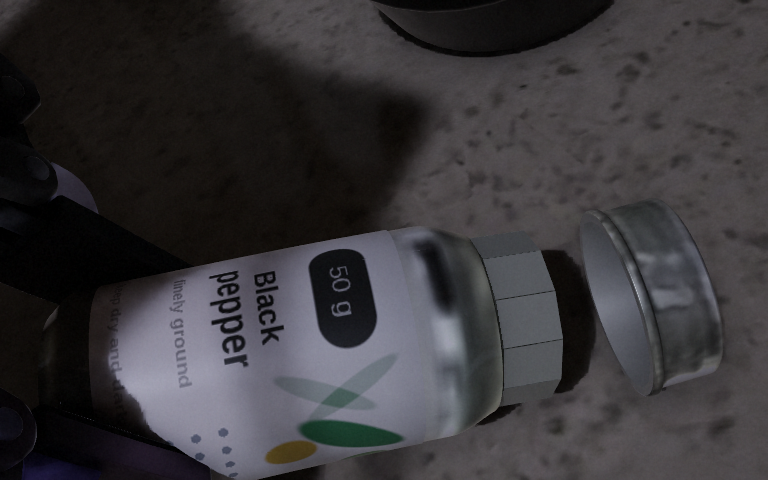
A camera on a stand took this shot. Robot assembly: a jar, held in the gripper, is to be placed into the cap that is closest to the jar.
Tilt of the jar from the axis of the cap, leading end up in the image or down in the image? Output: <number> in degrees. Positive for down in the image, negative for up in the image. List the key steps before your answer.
Leading end at [530, 312]
50 mm back along its center line: [302, 350]
If it were straight, that would be at [310, 376]
The difference has a component of 26.5 px up in the image
At about 4.71 px/mm, that's 26.5 / 4.71 = 5.6 mm
Its rear end leans asin(5.6 / 50) = 6° that way, so its leading end points down in the image
=> 6
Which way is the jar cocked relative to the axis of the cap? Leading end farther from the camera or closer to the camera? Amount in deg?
10° farther
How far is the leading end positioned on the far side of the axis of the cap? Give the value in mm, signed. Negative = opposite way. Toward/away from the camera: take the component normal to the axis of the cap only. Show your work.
Leading end at [530, 312], cap at [614, 302]
Gap along the axis ≈ 19.2 mm
Pushed straight in, it lands at [615, 288]
Its miss has a component of 4.6 px closer to the camera
Scale that way ≈ 1.14 px/mm
Offset = 4.6 / 1.14 = 4.0 mm
=> -4.0
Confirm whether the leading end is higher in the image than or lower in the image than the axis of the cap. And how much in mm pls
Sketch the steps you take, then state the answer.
Leading end at [530, 312], cap at [614, 302]
Gap along the axis ≈ 19.2 mm
Pushed straight in, it lands at [615, 288]
Its miss has a component of 14.0 px up in the image
Scale that way ≈ 4.59 px/mm
Offset = 14.0 / 4.59 = 3.1 mm
=> 3.1 mm higher
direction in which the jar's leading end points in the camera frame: [0.98, -0.14, 0.14]
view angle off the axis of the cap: 76°
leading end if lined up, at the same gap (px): [531, 326]
